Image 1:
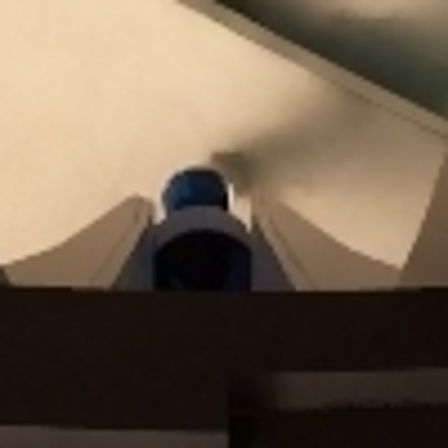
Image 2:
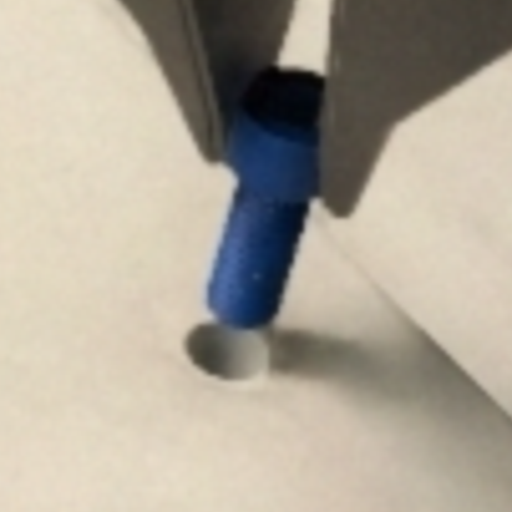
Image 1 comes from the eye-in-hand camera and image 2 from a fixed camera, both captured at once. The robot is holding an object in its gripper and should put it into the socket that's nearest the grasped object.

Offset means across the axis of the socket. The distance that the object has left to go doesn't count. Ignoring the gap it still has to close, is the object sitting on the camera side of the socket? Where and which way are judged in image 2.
No
